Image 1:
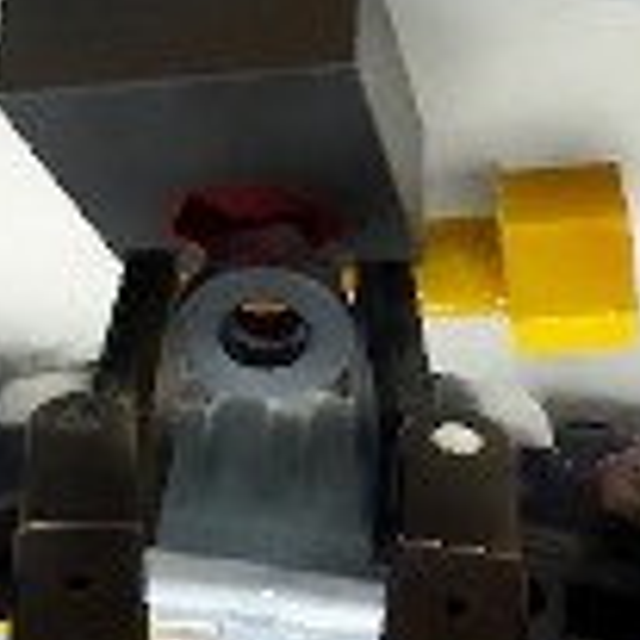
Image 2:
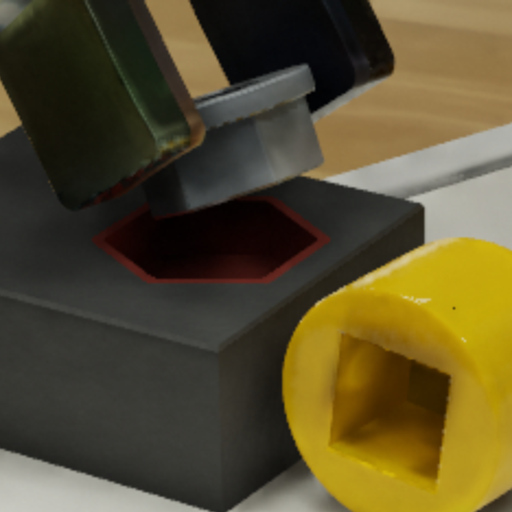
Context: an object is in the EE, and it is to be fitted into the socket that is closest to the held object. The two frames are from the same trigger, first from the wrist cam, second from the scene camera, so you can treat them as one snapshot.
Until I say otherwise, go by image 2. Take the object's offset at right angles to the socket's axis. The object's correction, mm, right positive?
-3.5 mm
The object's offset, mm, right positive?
3.5 mm
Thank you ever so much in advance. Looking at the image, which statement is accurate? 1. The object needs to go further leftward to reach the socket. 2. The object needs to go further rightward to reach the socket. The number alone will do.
1
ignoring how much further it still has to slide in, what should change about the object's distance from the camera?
make it farther
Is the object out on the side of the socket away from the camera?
No
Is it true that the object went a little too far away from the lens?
No
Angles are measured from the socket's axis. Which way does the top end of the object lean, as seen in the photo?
Left
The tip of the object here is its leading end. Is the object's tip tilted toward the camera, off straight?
Yes.
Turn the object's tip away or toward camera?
away
